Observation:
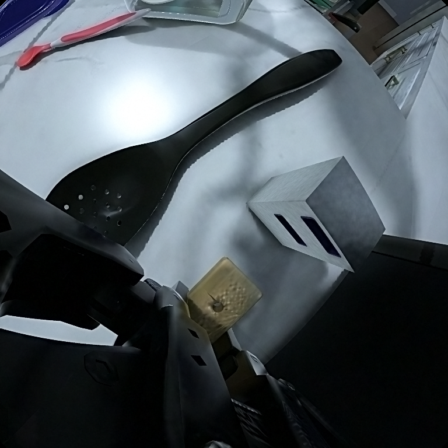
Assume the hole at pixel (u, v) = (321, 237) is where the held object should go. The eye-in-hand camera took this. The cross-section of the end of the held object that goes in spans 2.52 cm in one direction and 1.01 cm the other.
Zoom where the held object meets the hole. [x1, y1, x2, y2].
[180, 120, 400, 340]
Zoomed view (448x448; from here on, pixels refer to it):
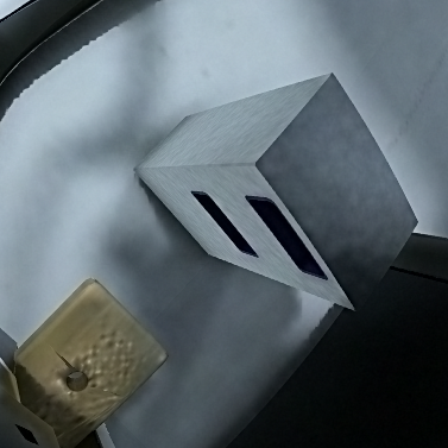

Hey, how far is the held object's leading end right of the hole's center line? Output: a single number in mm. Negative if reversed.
-15.3

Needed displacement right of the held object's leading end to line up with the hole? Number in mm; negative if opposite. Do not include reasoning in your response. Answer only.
15.3

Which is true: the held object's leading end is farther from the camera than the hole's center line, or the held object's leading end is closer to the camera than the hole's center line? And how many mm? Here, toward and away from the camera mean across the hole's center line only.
7.3 mm closer

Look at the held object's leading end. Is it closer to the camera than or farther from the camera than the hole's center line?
Closer

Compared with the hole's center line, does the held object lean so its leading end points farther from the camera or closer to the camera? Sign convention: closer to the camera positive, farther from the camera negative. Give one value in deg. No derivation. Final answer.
-1

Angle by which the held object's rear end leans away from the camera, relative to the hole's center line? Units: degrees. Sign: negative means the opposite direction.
-1

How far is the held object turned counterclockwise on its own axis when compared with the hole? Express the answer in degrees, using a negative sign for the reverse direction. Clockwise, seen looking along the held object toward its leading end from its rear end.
9

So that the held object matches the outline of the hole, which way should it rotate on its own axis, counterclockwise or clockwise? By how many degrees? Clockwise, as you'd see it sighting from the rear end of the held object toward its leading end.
9 degrees clockwise

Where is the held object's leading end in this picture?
(131, 313)

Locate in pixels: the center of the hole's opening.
(287, 238)

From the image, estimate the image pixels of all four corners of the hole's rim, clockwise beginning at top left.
(246, 199), (272, 201), (326, 277), (299, 268)

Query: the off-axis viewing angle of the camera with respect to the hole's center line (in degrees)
70

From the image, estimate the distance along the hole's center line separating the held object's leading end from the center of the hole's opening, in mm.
40.4

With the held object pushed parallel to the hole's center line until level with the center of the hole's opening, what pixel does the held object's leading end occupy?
(249, 189)
